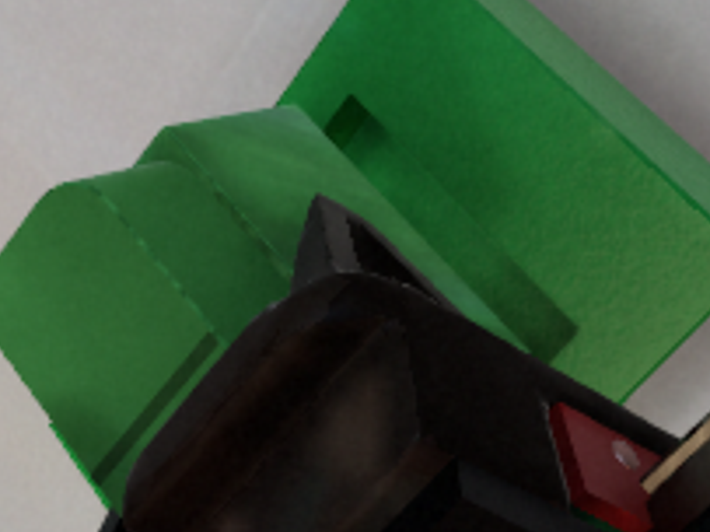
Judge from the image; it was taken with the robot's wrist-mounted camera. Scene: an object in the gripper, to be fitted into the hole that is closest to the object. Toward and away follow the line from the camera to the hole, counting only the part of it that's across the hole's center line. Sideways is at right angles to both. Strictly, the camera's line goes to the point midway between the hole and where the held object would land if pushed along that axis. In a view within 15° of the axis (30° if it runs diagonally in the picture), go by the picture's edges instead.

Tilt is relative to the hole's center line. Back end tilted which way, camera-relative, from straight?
Toward the camera.
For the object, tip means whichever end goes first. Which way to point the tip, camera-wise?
Toward the camera.
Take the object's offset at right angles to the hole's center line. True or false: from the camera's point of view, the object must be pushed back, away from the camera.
True
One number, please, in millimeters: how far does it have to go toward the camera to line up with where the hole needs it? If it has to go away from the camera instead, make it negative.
-4.0 mm
